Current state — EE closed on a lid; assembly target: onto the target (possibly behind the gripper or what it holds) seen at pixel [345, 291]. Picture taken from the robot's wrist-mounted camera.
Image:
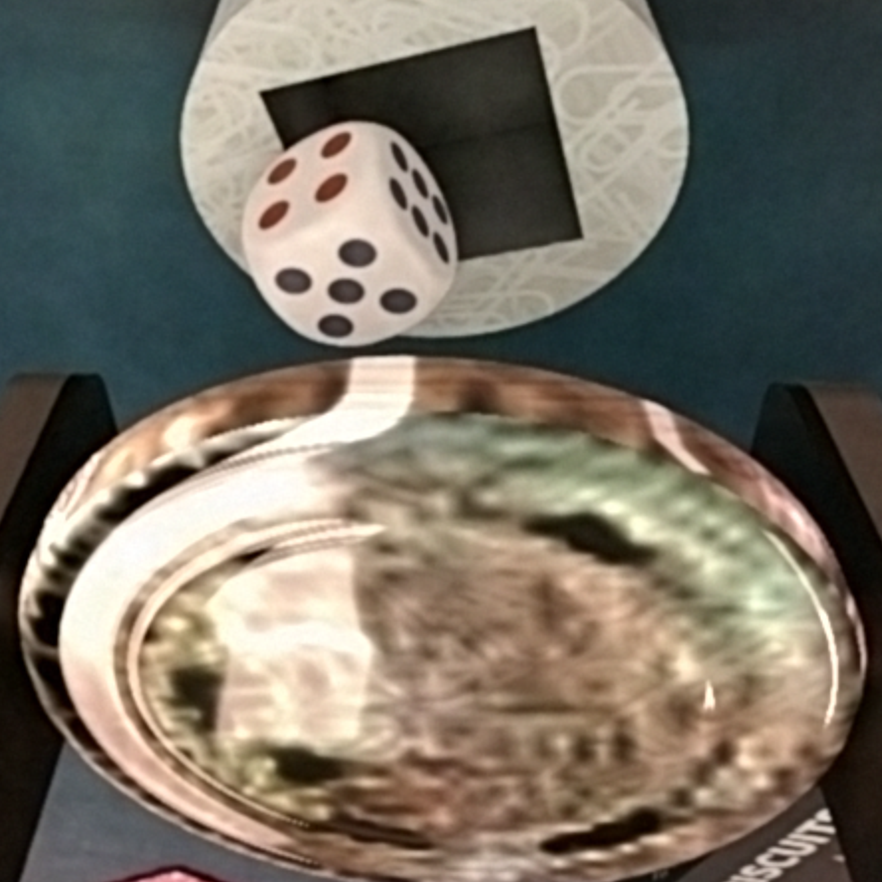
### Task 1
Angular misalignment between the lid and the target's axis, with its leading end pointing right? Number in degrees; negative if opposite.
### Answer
1

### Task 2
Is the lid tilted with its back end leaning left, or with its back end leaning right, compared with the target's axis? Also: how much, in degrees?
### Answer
1° left

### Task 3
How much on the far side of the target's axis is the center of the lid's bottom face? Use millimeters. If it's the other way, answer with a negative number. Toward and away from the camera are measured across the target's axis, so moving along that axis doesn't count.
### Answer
4.4

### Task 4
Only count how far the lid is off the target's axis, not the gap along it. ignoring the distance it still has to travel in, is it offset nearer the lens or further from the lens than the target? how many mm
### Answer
further from the lens, 4.4 mm

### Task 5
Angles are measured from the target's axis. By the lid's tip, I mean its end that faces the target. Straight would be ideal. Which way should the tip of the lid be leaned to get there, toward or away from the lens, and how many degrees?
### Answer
Toward the lens, 6°

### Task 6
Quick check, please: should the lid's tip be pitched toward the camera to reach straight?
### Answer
Yes

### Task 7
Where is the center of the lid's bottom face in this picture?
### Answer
(424, 652)

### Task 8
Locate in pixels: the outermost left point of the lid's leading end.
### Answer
(38, 619)

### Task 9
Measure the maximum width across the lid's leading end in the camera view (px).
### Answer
814

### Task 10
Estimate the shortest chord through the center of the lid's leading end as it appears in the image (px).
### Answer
484

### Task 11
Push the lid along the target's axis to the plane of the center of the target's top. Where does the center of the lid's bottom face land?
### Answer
(422, 325)

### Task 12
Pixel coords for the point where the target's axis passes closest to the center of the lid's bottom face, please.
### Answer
(318, 615)

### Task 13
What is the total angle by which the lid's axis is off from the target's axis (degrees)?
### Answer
6
